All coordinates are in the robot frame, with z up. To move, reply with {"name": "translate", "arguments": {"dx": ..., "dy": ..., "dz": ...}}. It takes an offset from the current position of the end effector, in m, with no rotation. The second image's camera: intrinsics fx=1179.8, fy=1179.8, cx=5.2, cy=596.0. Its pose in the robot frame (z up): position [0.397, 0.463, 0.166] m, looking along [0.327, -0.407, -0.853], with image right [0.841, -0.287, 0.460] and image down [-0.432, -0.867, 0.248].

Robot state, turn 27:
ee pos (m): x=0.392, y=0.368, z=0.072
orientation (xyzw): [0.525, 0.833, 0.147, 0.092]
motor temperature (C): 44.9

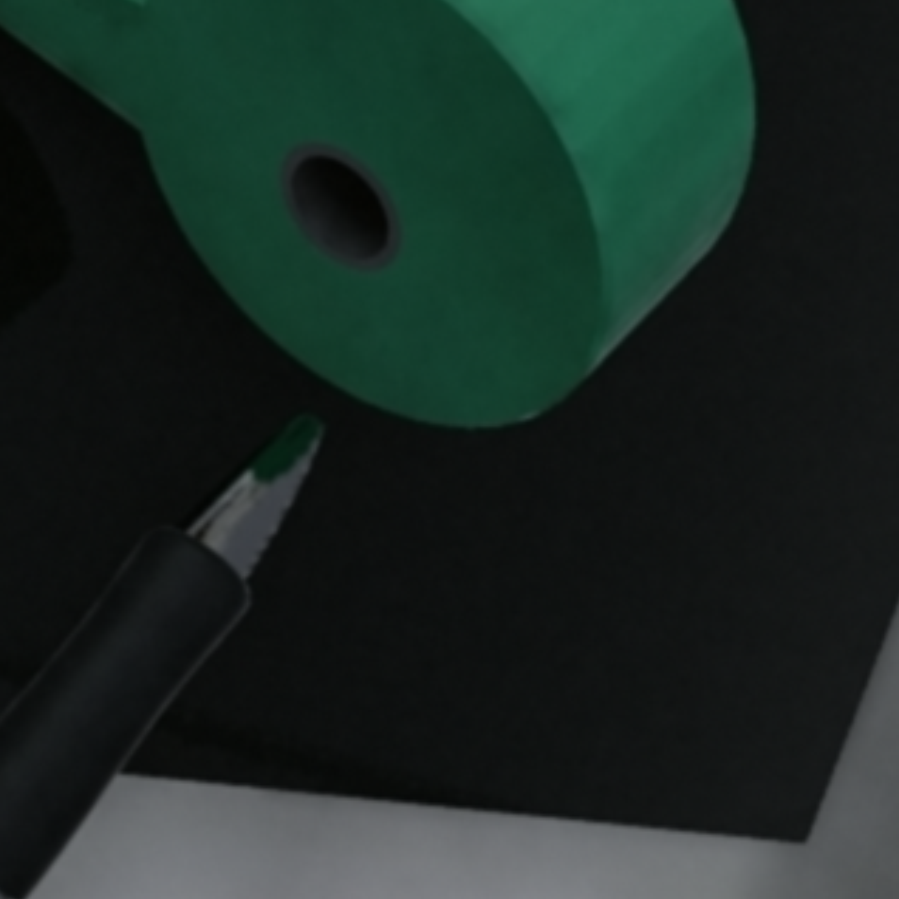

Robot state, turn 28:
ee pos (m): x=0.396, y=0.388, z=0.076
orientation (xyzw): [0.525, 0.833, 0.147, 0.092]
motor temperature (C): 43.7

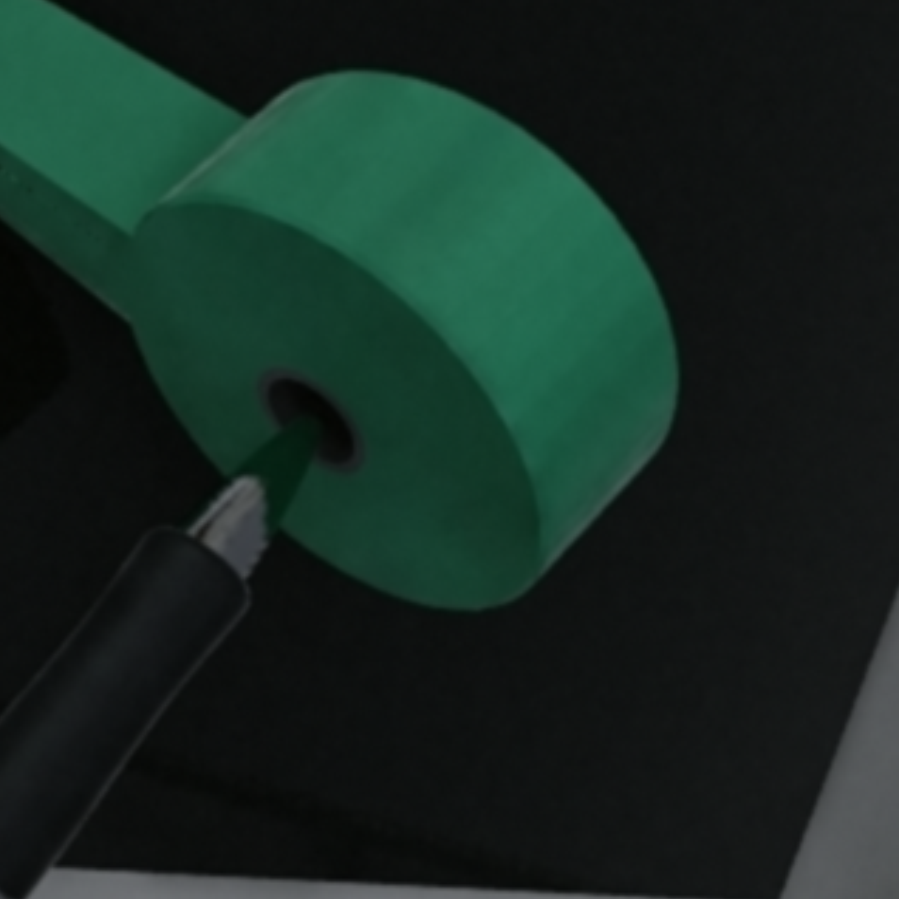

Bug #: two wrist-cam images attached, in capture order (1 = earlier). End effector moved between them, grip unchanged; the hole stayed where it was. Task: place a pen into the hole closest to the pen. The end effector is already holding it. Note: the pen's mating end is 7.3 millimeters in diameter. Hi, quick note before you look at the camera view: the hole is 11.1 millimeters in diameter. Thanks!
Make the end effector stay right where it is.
{"name": "translate", "arguments": {"dx": 0.000, "dy": 0.000, "dz": 0.000}}
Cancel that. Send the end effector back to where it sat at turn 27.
{"name": "translate", "arguments": {"dx": -0.004, "dy": -0.020, "dz": -0.004}}
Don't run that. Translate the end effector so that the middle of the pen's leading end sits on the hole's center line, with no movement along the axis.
{"name": "translate", "arguments": {"dx": 0.001, "dy": -0.002, "dz": -0.004}}
